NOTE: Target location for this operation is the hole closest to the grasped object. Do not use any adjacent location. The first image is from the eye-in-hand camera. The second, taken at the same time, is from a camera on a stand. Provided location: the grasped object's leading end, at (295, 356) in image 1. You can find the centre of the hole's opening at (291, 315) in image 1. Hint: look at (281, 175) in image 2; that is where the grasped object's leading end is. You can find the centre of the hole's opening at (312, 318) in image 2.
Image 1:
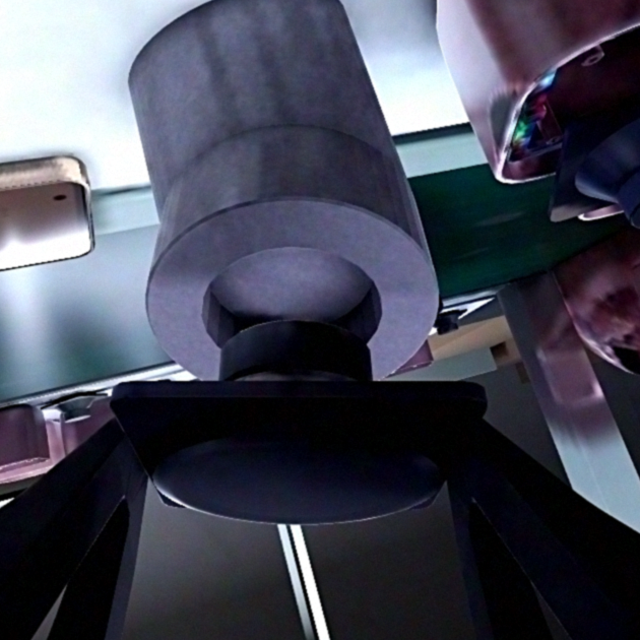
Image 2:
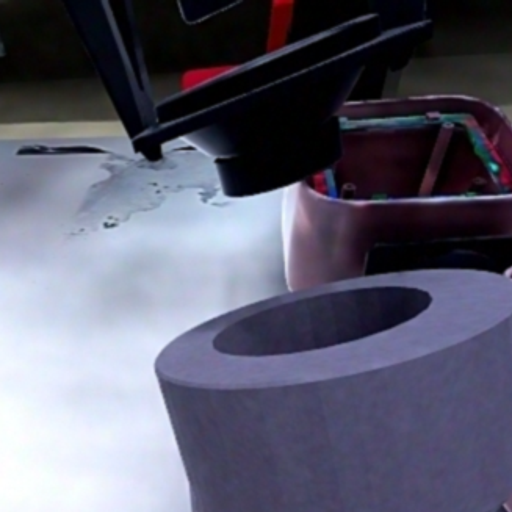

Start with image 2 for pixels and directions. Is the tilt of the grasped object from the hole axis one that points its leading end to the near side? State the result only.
No
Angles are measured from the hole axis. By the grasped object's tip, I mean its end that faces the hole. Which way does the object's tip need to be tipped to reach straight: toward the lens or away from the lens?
Toward the lens, by 12°.
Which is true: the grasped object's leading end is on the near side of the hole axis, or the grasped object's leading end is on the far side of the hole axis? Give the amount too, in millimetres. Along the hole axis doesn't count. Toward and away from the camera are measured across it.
Far side, 21 mm
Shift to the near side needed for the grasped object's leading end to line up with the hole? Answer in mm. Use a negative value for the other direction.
+21
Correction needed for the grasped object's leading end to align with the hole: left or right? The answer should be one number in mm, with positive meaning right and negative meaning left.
+1
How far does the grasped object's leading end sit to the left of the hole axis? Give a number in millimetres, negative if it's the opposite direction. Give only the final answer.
+1
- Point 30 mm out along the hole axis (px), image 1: (294, 421)
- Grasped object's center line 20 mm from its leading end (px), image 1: (296, 463)
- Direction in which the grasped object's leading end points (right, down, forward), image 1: [0.02, -0.79, 0.62]
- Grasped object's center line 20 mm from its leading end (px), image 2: (261, 82)
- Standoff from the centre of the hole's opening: 30 mm
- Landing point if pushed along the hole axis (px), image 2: (306, 298)
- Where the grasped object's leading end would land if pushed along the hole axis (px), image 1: (291, 249)
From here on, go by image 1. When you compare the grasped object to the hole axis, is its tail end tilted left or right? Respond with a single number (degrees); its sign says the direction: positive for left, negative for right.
+1
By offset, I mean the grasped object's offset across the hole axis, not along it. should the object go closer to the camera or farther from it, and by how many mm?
farther from the camera, 21 mm
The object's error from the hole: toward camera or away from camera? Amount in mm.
Toward camera, 21 mm.
